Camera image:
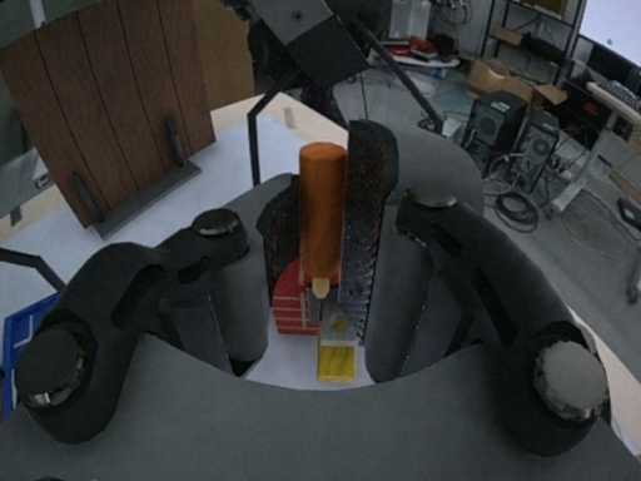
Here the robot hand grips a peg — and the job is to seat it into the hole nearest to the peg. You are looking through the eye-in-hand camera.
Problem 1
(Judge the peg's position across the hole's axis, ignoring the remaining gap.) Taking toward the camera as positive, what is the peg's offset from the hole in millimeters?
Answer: 2.1 mm
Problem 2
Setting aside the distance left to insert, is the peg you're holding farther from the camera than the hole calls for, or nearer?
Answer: Nearer
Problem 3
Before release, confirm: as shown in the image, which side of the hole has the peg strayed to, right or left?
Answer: Left
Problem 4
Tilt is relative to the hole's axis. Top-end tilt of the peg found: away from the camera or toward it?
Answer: The top end is tilted 11° away from the camera.
